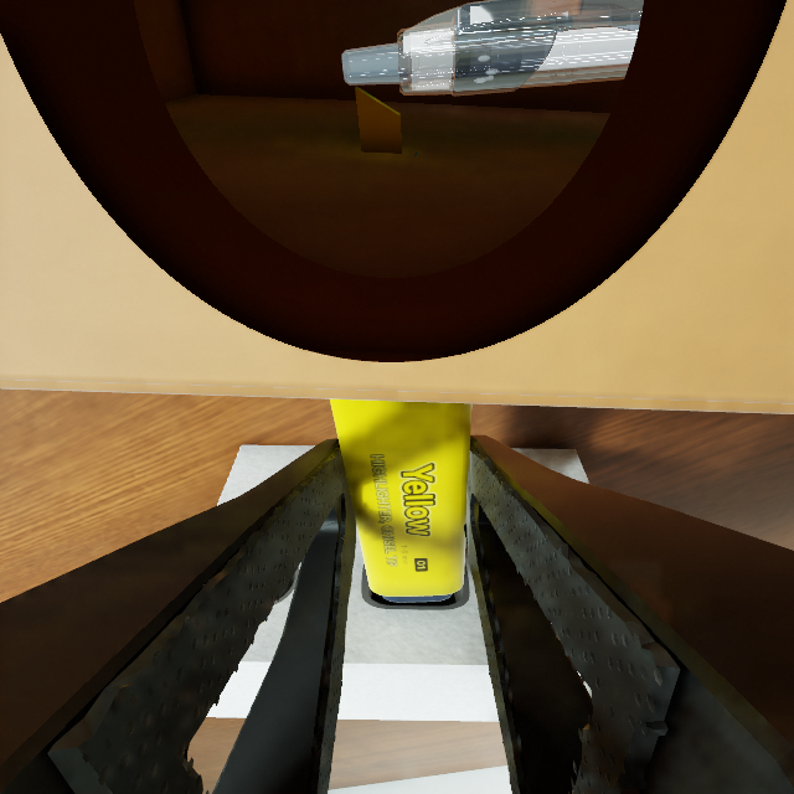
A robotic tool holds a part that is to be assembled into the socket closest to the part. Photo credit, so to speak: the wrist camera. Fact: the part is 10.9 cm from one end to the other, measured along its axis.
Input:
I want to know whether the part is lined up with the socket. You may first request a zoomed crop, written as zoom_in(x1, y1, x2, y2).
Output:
zoom_in(260, 410, 580, 730)
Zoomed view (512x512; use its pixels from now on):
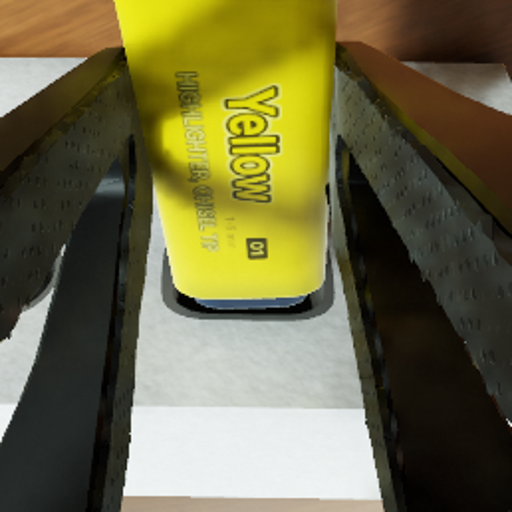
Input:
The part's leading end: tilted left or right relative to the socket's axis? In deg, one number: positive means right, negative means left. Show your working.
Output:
Leading end at [250, 283]
50 mm back along its center line: [233, 71]
If it were straight, that would be at [264, 73]
The difference has a component of 31.4 px left
At about 8.24 px/mm, that's 31.4 / 8.24 = 3.8 mm
Its tail end leans asin(3.8 / 50) = 4° that way, so its leading end points right
Answer: 4
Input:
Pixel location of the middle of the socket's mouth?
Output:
[247, 271]
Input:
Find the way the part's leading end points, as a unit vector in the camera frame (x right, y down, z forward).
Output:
[0.07, 0.78, 0.62]
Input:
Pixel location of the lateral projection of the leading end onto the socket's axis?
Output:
[247, 266]
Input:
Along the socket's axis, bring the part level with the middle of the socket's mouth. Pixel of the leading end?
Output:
[249, 288]
